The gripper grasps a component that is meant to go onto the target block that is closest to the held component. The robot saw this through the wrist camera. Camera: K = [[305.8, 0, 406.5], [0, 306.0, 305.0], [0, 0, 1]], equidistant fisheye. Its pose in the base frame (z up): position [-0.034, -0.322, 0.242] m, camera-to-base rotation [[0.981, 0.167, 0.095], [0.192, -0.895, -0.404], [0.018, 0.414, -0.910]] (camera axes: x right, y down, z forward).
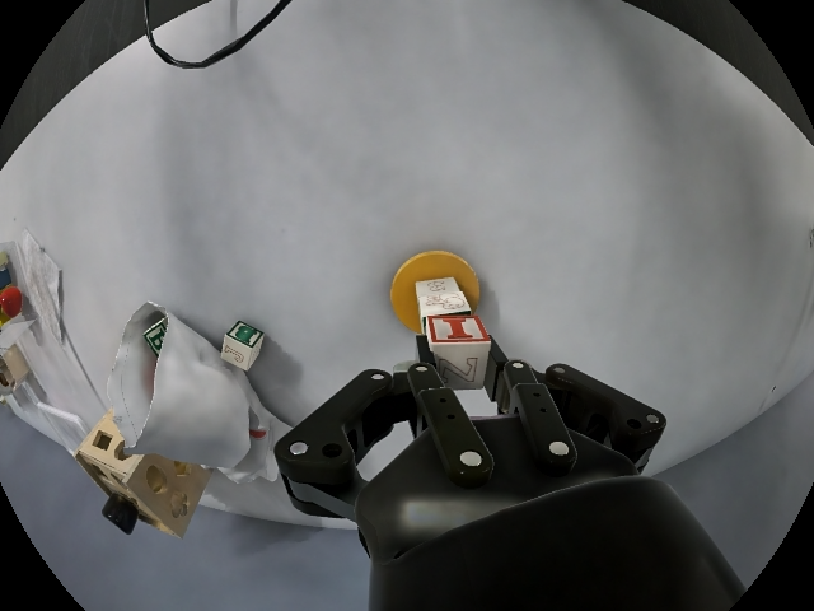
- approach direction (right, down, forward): [-0.02, -0.41, 0.91]

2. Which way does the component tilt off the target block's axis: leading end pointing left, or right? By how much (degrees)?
0 degrees
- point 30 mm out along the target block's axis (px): (456, 363)
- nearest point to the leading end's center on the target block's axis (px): (450, 341)

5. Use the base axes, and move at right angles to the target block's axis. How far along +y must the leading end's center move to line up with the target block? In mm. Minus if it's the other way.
-2
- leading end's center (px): (450, 337)
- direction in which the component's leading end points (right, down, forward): [-0.02, -0.41, 0.91]

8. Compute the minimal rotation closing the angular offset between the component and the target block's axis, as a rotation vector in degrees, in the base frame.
[0, 0, 0]
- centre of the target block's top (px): (448, 334)
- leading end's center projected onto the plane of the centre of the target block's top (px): (448, 331)

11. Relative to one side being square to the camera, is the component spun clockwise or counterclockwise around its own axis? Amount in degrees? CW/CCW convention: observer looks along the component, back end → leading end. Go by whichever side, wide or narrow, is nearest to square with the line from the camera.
clockwise, 18 degrees

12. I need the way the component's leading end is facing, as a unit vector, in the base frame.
[0.00, 0.00, -1.00]

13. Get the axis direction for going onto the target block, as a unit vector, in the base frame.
[0.00, 0.00, -1.00]

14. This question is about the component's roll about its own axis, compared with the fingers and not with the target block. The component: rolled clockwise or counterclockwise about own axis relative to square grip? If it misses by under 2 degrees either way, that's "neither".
neither

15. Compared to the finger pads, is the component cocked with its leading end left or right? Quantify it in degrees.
0 degrees
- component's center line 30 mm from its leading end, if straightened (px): (459, 368)

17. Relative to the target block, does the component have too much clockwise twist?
Yes.

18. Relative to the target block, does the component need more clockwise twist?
No.
